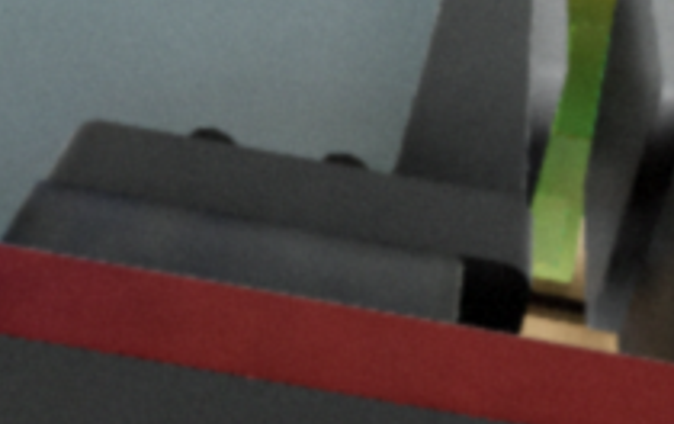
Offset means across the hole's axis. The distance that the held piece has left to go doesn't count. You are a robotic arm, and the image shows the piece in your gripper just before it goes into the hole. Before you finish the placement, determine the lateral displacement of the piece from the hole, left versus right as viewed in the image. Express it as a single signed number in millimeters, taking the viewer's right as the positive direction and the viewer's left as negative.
-3 mm
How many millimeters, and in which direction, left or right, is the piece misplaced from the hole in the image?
3 mm, left
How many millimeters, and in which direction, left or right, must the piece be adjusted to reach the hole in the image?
3 mm, right
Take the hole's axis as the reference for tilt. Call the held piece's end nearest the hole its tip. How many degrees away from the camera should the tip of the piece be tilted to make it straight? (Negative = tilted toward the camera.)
11°
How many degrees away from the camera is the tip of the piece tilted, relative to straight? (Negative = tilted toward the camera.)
-11°
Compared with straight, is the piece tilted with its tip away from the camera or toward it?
It's tilted with its tip toward the camera.
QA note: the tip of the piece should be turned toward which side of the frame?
Left
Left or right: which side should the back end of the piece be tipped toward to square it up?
Right
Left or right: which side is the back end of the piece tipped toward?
Left
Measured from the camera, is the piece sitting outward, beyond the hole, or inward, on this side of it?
Outward
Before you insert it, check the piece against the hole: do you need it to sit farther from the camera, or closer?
Closer
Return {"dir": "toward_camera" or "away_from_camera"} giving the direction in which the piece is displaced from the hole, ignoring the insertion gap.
{"dir": "away_from_camera"}
